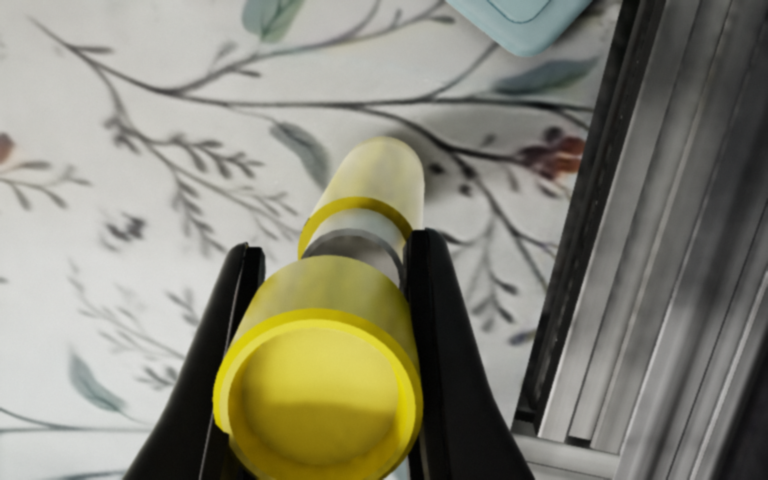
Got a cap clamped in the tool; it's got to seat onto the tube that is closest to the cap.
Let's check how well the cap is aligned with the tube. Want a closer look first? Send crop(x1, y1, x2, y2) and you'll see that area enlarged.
crop(140, 150, 470, 480)
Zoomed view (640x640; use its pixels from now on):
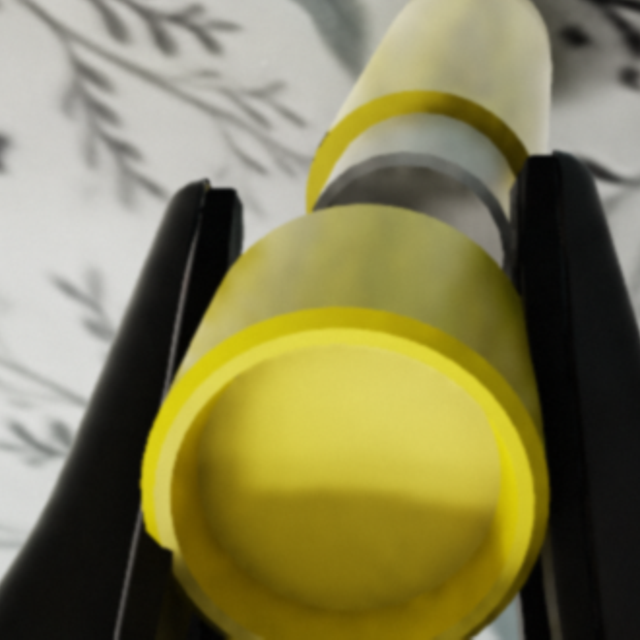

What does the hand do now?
Swing the cap's back end 3.3° left, pivoting on its leading end. Then slide it straight on.

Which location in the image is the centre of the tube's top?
(407, 257)

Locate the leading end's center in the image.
(367, 364)

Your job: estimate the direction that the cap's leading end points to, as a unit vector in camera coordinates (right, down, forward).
[0.00, -0.27, 0.96]

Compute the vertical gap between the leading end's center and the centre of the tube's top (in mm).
24.4 mm

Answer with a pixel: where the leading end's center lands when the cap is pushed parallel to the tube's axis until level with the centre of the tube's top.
(402, 256)

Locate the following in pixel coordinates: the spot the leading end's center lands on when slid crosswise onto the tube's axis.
(374, 364)

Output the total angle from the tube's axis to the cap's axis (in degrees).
3.9°
